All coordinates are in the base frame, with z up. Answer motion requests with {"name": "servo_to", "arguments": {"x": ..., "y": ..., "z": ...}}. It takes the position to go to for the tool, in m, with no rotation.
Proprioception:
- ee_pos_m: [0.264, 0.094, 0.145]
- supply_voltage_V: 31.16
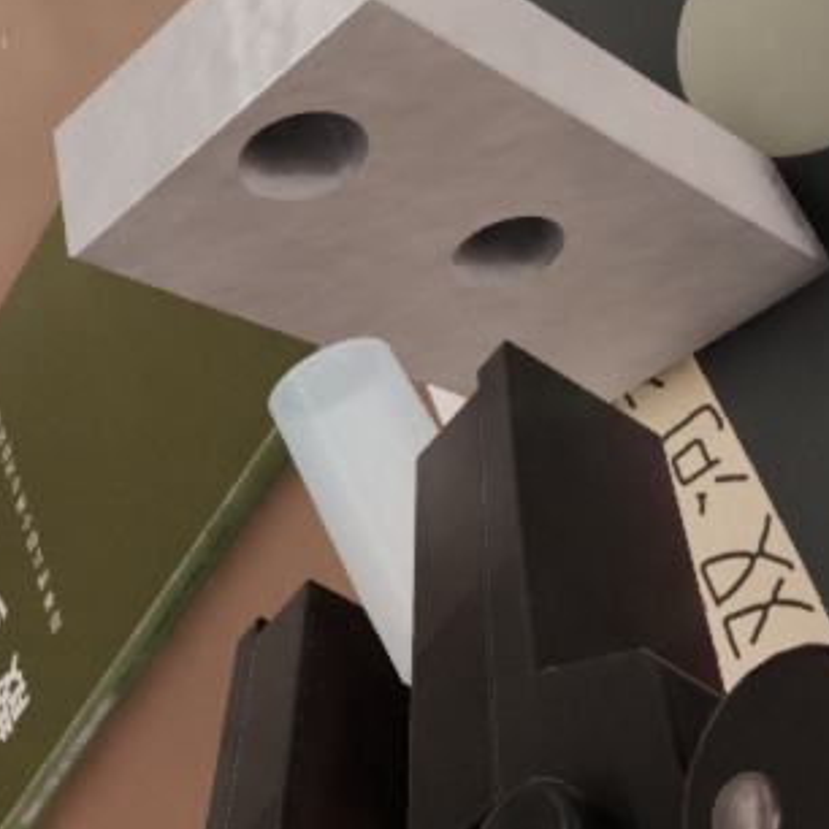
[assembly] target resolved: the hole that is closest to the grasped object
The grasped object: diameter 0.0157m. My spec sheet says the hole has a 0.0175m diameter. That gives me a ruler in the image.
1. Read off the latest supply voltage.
31.16 V
